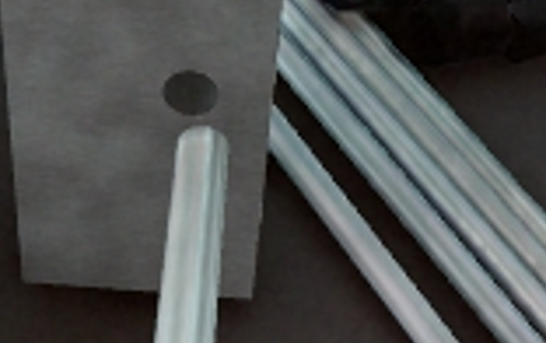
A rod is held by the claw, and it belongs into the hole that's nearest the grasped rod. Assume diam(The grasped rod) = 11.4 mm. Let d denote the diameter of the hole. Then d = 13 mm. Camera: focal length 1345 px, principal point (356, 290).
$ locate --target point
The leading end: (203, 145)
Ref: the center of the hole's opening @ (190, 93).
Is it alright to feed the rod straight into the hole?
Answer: Not yet. Move the rod 4.1 mm left. Then slide it straight in.
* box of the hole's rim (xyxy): [162, 70, 219, 115]
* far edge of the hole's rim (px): (188, 115)
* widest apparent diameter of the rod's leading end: 51 px
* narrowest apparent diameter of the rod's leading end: 39 px
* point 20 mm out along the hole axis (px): (184, 150)
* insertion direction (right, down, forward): [-0.01, -0.73, 0.68]
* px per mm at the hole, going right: 4.3
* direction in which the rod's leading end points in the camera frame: [-0.02, -0.72, 0.69]
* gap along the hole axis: 17.1 mm
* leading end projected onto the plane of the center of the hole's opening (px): (208, 97)
